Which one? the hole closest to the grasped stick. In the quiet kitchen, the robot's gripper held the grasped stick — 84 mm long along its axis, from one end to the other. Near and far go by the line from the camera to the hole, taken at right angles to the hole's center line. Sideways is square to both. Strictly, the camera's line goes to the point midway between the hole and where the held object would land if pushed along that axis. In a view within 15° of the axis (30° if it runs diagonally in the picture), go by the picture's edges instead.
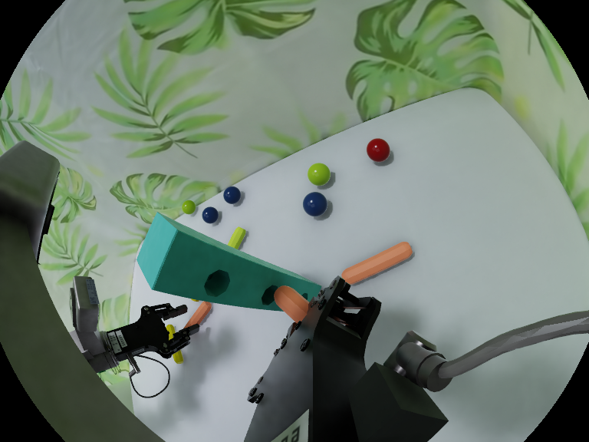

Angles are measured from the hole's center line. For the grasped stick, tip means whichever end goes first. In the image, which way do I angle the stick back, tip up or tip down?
Tip down
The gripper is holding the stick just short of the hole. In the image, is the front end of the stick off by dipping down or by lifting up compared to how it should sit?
up
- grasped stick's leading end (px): [279, 291]
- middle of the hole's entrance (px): [270, 295]
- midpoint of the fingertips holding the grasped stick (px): [310, 317]
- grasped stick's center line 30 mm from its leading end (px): [303, 313]
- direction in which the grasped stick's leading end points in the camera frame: [-0.68, -0.43, 0.59]
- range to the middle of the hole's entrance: 19.8 cm
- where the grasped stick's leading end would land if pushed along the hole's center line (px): [275, 288]
